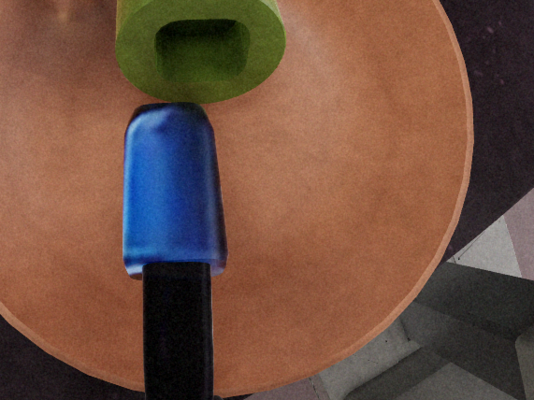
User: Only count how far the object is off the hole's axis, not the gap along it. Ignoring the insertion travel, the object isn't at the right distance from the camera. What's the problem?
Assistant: It's too far from the camera.
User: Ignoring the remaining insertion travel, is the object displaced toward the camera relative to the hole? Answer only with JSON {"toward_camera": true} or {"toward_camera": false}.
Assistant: {"toward_camera": false}
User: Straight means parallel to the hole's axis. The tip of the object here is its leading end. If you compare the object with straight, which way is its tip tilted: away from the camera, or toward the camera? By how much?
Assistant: Toward the camera, 6 degrees
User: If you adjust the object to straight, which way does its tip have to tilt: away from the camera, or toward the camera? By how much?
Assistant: Away from the camera, 6 degrees
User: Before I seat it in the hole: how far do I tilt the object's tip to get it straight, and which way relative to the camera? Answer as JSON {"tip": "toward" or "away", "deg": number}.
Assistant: {"tip": "away", "deg": 6}
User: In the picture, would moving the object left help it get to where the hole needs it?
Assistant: No
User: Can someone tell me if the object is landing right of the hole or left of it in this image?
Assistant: It's landing left of it.
